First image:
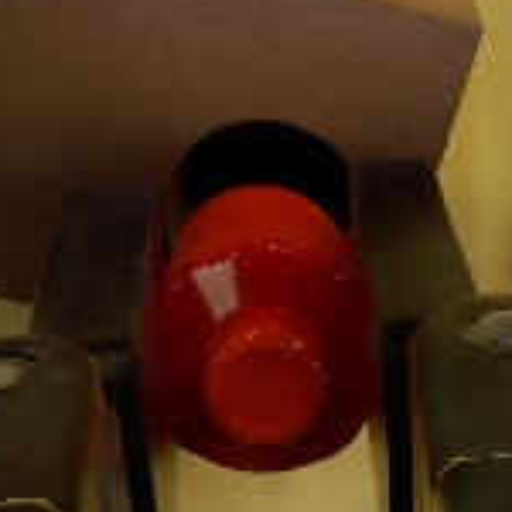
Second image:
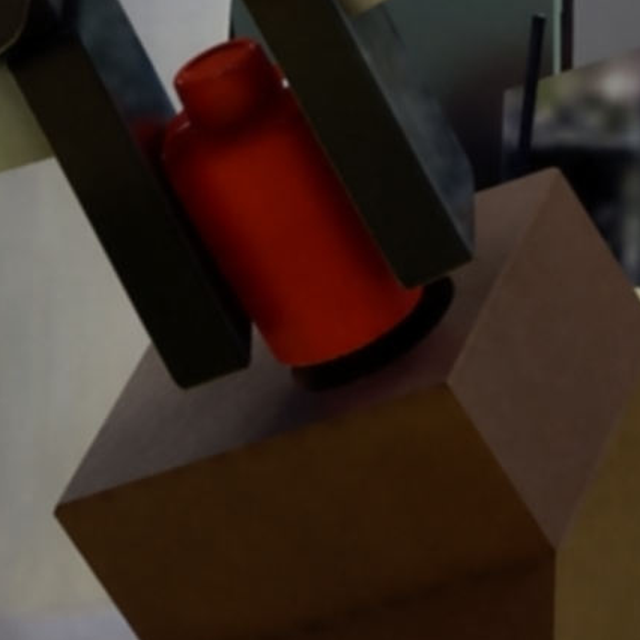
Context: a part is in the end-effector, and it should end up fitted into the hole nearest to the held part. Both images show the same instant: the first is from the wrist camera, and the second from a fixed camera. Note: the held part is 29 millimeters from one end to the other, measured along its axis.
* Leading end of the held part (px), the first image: [260, 269]
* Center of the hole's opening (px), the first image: [265, 217]
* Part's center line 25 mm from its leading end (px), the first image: [264, 370]
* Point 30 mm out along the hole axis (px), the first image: [237, 351]
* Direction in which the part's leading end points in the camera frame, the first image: [-0.07, -0.32, 0.95]
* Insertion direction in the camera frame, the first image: [0.01, -0.37, 0.93]
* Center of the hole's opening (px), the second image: [372, 330]
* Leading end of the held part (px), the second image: [348, 321]
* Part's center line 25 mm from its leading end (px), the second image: [231, 92]
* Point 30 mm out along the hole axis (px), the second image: [208, 75]
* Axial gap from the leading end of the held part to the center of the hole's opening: 3.5 mm
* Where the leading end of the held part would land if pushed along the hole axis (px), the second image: [367, 350]
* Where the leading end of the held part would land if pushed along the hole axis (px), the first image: [263, 256]
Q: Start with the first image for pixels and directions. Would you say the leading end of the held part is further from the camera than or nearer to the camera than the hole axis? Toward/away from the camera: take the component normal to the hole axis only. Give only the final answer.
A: Further
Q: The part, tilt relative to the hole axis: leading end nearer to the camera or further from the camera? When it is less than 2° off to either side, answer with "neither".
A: Further
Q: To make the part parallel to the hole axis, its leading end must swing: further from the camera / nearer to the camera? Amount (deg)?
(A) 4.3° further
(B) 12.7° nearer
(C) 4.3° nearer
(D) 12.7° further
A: C
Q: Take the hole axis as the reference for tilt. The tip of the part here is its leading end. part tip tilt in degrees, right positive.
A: -3.8
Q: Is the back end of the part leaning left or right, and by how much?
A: Right, 3.8°
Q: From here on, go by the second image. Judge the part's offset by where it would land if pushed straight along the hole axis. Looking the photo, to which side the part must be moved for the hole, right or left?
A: Right
